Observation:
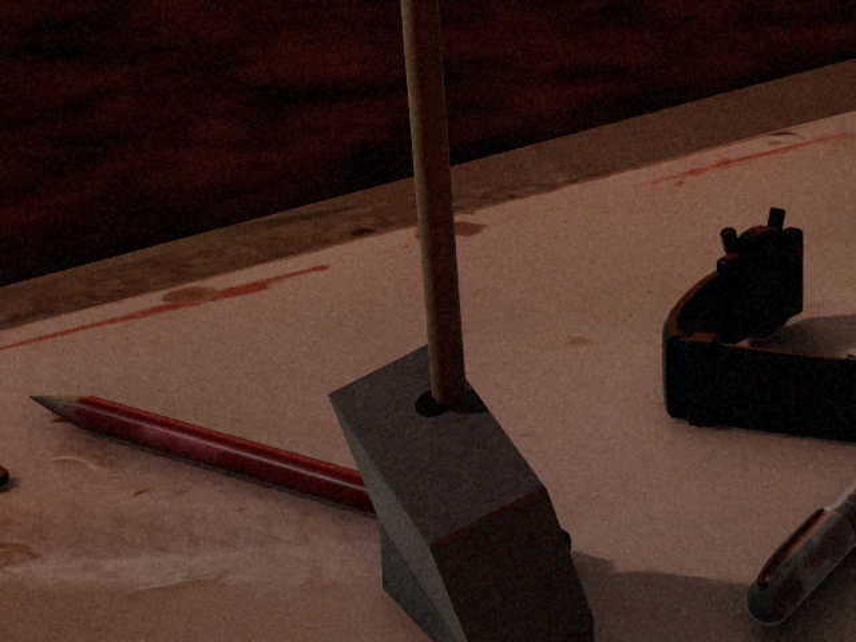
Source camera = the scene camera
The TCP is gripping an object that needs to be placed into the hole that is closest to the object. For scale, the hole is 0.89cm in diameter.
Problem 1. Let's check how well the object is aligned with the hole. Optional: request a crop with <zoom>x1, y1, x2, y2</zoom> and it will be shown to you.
<zoom>340, 240, 530, 430</zoom>
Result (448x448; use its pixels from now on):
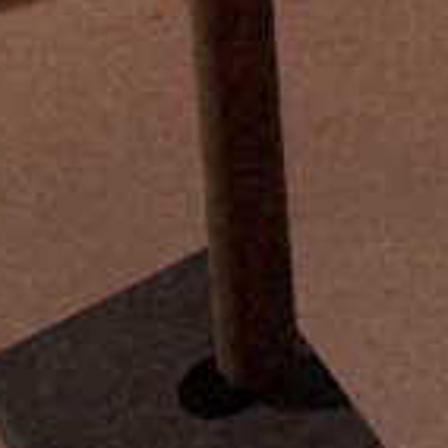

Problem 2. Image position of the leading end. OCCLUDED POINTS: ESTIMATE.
(259, 373)

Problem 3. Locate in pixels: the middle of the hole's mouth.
(224, 384)

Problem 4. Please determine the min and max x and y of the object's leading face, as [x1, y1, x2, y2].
[218, 350, 300, 396]

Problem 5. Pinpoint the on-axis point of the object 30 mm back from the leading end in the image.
(237, 89)

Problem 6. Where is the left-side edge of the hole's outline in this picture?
(178, 402)

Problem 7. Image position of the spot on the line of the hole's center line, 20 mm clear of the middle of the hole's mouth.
(162, 221)

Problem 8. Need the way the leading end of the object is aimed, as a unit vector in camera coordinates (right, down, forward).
[0.07, 0.84, 0.54]

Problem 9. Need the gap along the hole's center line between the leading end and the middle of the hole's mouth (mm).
1.2 mm

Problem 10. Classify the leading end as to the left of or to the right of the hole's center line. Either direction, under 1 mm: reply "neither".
right

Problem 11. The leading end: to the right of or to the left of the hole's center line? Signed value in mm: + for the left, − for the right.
-3.2

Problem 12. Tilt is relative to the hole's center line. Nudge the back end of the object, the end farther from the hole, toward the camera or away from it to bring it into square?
Toward the camera

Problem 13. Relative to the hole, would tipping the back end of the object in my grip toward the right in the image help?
No

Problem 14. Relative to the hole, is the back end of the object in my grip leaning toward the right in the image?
Yes
